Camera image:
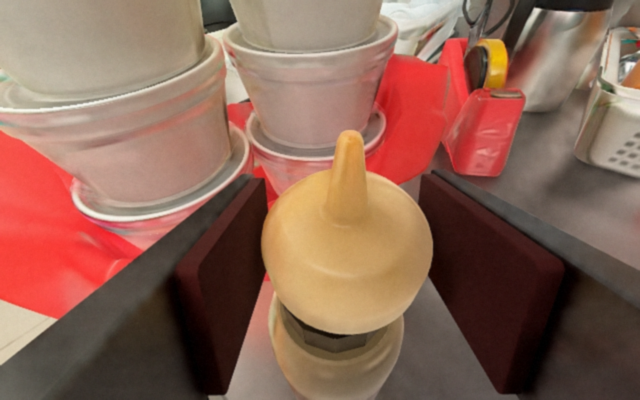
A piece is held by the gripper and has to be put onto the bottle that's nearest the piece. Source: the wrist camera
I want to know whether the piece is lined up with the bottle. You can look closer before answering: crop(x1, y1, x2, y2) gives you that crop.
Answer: crop(150, 40, 480, 370)
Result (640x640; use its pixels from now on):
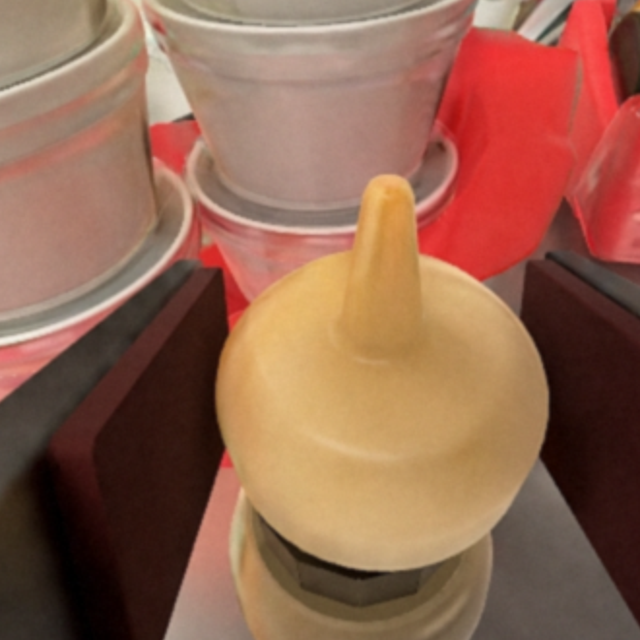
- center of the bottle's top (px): (359, 462)
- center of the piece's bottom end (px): (375, 417)
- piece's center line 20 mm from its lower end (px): (380, 333)
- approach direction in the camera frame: [0.04, 0.71, 0.71]
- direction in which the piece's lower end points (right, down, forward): [0.04, 0.65, 0.75]
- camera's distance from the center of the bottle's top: 9.1 cm
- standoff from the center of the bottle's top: 14.0 mm
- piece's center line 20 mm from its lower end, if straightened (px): (379, 324)
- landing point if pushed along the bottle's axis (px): (373, 465)

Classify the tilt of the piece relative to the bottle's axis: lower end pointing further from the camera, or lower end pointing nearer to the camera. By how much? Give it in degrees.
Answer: 4° further

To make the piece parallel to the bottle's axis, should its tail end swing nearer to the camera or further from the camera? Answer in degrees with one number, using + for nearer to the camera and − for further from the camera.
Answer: -4
